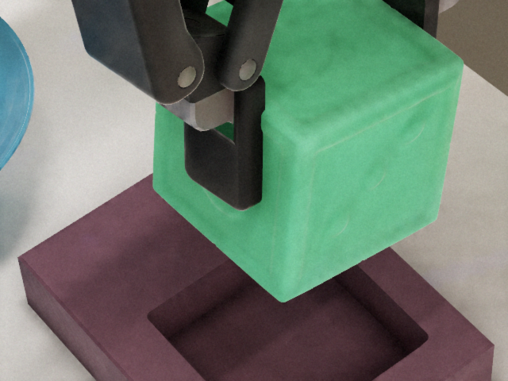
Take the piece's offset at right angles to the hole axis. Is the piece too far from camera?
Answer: Yes
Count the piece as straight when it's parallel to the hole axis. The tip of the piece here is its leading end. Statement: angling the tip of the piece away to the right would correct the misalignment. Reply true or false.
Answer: true
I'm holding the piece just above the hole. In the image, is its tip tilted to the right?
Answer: No
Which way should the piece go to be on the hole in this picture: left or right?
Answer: left
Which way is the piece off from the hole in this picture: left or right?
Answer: right
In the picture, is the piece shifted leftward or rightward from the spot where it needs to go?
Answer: It's shifted rightward.
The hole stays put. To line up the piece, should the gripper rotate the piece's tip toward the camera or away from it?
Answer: Rotate the tip 10.2° away from the camera.
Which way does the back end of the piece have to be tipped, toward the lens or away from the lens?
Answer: Toward the lens
